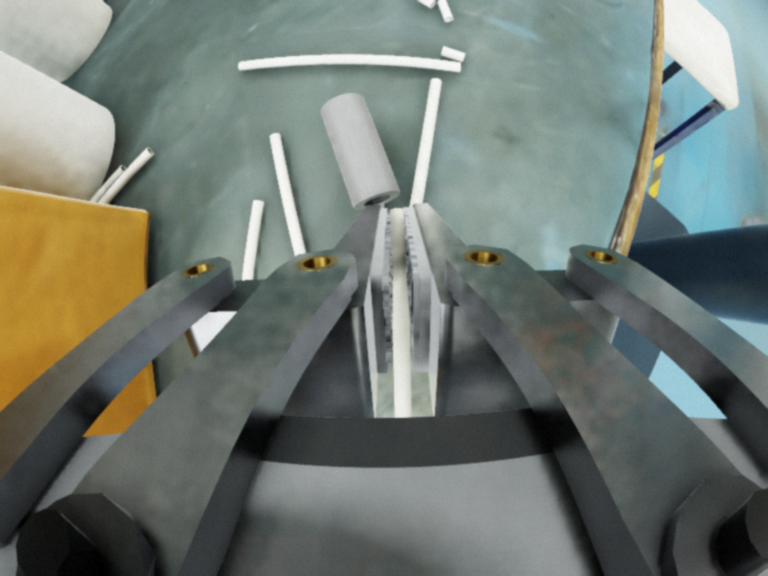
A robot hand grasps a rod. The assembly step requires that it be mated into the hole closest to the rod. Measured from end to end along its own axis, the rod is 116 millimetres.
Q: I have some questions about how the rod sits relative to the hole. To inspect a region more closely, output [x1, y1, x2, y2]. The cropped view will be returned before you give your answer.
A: [330, 160, 480, 310]
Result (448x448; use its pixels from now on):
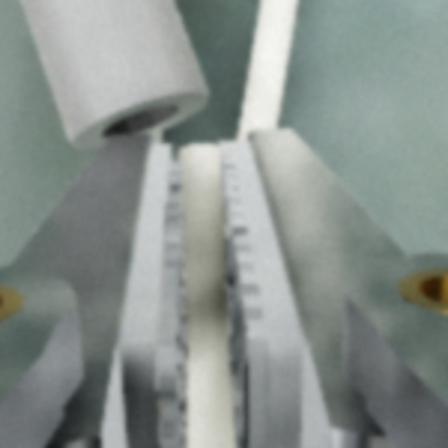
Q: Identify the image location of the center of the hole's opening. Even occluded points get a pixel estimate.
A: (140, 121)
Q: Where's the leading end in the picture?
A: (200, 151)
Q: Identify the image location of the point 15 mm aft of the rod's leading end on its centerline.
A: (205, 283)
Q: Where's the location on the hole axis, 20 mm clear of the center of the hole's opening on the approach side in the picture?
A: (197, 281)
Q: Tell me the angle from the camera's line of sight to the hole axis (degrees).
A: 76.6
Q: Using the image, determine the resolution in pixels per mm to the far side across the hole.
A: 2.0
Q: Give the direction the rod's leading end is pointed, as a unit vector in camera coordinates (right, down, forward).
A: [-0.03, -0.99, 0.11]
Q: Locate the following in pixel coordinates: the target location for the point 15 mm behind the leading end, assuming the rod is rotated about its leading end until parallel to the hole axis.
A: (246, 278)
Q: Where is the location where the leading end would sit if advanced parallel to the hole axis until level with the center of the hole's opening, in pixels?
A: (180, 95)
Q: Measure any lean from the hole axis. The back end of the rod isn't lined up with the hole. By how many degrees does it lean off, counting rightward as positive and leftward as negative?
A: -16.8°
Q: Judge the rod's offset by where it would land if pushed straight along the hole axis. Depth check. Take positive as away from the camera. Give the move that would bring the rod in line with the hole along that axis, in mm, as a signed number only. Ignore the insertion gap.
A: +5.9
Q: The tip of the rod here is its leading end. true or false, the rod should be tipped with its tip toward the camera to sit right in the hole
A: true
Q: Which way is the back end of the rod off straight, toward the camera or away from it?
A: Toward the camera, by 9.5°.
